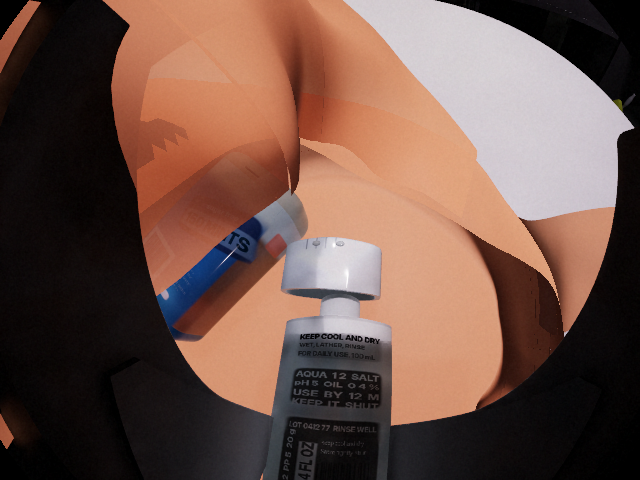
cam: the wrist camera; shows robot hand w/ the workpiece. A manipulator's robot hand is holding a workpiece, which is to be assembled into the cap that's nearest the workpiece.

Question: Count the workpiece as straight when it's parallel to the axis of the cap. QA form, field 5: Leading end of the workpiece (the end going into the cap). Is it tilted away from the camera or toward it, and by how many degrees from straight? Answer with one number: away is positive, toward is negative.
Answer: 17°

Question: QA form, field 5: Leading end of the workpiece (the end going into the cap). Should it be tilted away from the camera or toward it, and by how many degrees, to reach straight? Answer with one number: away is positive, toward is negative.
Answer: -17°

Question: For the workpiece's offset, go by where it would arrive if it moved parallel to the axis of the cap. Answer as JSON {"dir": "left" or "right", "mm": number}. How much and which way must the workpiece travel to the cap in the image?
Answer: {"dir": "left", "mm": 5.3}

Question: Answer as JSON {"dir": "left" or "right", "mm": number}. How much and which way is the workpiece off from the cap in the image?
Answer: {"dir": "right", "mm": 5.3}
